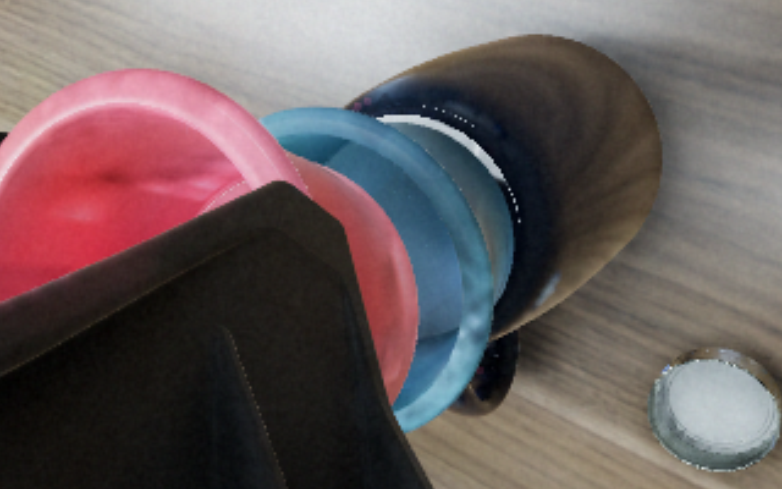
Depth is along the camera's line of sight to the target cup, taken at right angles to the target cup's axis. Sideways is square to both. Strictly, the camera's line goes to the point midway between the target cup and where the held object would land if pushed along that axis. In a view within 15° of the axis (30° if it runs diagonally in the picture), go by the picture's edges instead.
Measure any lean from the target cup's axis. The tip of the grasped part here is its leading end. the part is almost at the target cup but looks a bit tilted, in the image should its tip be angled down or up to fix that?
its tip should be angled up.
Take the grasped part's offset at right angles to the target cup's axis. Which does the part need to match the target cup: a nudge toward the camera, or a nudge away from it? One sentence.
It needs a nudge away from the camera.
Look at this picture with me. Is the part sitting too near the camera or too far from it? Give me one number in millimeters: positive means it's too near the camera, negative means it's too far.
+15.1 mm
